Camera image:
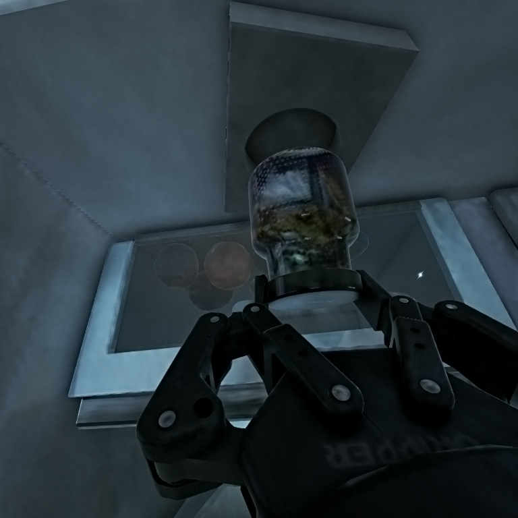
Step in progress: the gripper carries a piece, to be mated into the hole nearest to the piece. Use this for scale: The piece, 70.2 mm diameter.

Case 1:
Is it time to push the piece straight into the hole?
No. Tilt the piece's rear end 7° closer to the camera, pivoting on its leading end. Move the piece 5 mm closer to the camera. Then slide it straight in.
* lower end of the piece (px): (295, 180)
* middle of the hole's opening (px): (291, 155)
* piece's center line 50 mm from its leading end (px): (304, 242)
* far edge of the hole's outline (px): (297, 188)
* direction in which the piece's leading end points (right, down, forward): [-0.07, -0.93, 0.36]
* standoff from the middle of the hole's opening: 21 mm
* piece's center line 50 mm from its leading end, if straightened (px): (304, 237)
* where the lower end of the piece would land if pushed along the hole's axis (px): (292, 160)
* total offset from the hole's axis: 5 mm
